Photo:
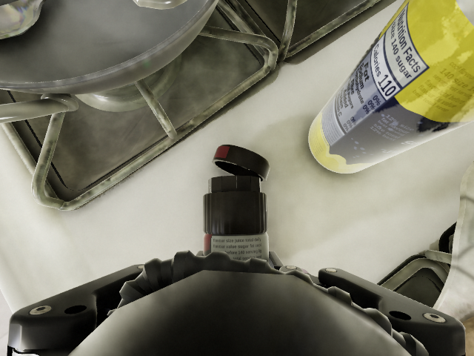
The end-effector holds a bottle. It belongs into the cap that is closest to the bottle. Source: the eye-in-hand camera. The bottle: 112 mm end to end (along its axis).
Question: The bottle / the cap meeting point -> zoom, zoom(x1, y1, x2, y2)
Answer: zoom(160, 110, 330, 280)
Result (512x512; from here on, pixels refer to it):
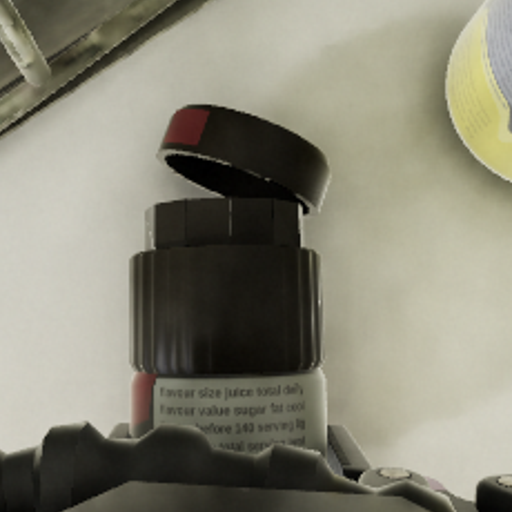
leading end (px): (224, 209)
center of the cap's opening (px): (236, 186)
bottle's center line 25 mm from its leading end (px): (226, 321)
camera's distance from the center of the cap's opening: 18.3 cm
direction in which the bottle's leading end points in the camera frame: [-0.02, -0.99, 0.15]
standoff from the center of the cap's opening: 7.9 mm
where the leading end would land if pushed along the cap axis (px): (236, 177)
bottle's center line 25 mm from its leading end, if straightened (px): (185, 314)

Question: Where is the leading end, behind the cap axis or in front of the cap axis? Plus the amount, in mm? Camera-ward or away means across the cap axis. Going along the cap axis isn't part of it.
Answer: Unclear from this view: probably between 18.0 mm in front and 6.0 mm in front. A closer look or another angle would help.

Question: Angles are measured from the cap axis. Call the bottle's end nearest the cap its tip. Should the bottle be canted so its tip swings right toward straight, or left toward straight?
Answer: Right

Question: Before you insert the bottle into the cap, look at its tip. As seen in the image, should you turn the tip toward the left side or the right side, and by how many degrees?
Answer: The right side, 21 degrees
